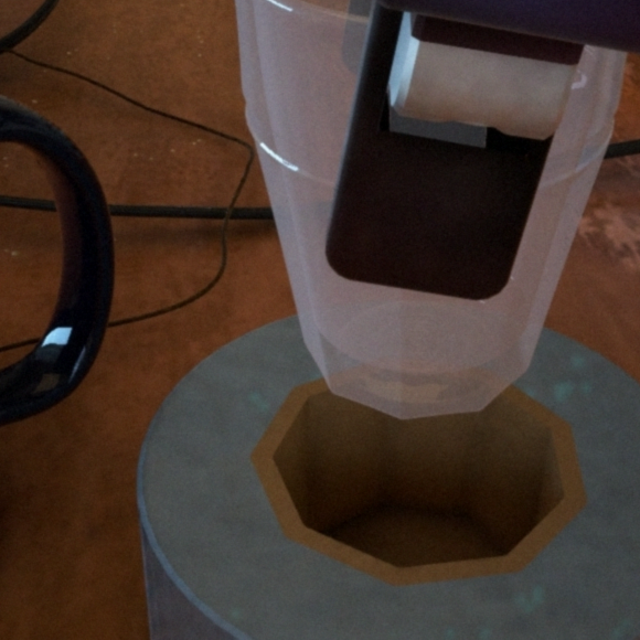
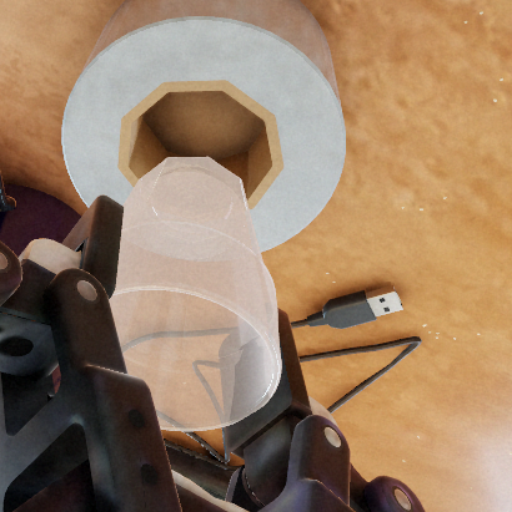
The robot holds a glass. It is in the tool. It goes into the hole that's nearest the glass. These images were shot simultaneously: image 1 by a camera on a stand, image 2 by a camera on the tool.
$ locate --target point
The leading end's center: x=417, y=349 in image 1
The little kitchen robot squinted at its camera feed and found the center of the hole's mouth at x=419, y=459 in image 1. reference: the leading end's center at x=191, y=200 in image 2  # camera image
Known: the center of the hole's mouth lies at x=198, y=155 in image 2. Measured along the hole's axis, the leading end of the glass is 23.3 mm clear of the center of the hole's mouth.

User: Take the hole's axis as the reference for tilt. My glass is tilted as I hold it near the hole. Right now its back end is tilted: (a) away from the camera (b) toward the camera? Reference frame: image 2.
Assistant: a
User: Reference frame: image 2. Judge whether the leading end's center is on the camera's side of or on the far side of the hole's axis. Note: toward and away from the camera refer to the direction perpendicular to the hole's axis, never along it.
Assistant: far side
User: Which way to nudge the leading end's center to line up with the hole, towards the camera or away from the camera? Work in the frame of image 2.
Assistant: towards
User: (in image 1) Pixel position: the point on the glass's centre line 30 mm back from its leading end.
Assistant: x=425, y=180
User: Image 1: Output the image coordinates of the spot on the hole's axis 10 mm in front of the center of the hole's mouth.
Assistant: x=423, y=412
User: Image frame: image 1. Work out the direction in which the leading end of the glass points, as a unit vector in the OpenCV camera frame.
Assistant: [0.00, 0.81, 0.58]
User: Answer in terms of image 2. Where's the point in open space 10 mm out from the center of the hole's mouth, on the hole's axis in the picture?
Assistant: x=195, y=171
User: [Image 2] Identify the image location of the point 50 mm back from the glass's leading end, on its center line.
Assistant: x=173, y=322
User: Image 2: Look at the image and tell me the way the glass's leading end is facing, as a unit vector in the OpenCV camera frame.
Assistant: [0.17, -0.62, 0.77]
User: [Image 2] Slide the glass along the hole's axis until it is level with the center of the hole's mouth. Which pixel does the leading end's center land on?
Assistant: x=197, y=159
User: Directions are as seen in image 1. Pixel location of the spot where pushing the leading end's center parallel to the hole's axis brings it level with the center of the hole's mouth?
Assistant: x=409, y=463
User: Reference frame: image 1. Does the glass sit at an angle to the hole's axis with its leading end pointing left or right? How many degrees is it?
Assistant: right, 1 degree
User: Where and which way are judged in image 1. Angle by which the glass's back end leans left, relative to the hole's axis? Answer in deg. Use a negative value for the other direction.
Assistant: 1
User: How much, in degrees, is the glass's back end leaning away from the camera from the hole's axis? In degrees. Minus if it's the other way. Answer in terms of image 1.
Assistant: -1
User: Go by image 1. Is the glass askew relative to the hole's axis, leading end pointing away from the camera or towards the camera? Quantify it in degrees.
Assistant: away, 1 degree
